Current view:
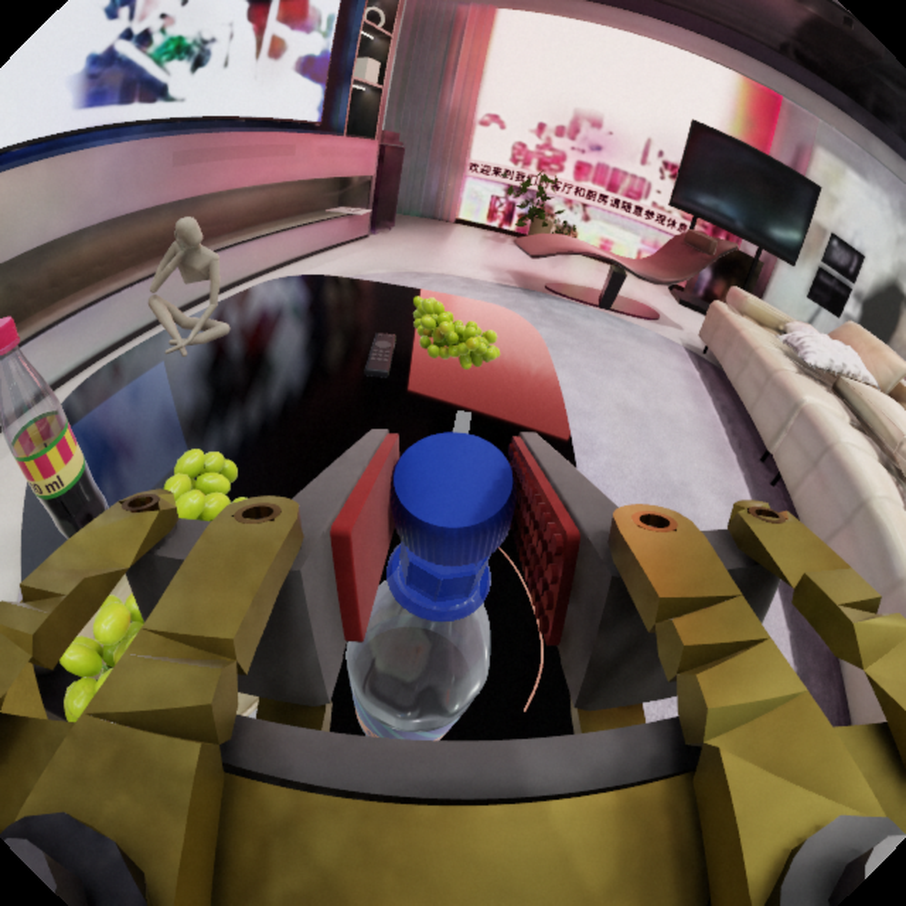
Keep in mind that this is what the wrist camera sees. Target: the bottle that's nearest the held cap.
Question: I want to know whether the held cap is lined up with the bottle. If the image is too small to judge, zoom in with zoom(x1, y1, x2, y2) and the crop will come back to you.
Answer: zoom(350, 430, 540, 620)
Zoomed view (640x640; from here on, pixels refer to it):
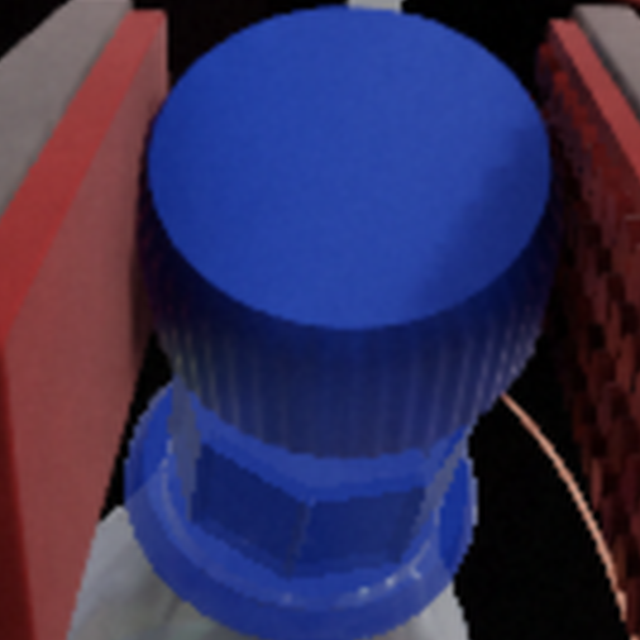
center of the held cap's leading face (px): (347, 279)
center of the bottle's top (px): (330, 375)
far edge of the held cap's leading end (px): (381, 126)
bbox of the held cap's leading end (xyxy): [149, 125, 545, 458]
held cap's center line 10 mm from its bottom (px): (349, 204)
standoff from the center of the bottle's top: 10 mm
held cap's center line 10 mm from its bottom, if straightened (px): (369, 188)
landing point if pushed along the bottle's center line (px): (328, 358)

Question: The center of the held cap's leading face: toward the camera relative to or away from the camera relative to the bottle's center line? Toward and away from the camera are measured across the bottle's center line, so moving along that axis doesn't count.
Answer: away

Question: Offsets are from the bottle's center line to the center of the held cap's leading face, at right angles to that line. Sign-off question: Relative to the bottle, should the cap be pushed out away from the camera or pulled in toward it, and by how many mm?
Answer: In toward the camera, 2 mm

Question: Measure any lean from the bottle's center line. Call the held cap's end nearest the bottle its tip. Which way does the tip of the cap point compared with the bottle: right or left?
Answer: Right

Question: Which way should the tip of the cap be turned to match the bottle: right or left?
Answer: Left

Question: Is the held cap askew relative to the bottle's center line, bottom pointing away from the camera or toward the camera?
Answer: away

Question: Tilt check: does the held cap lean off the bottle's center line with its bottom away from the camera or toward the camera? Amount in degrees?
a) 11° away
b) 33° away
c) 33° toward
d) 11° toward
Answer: a
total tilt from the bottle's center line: 13°
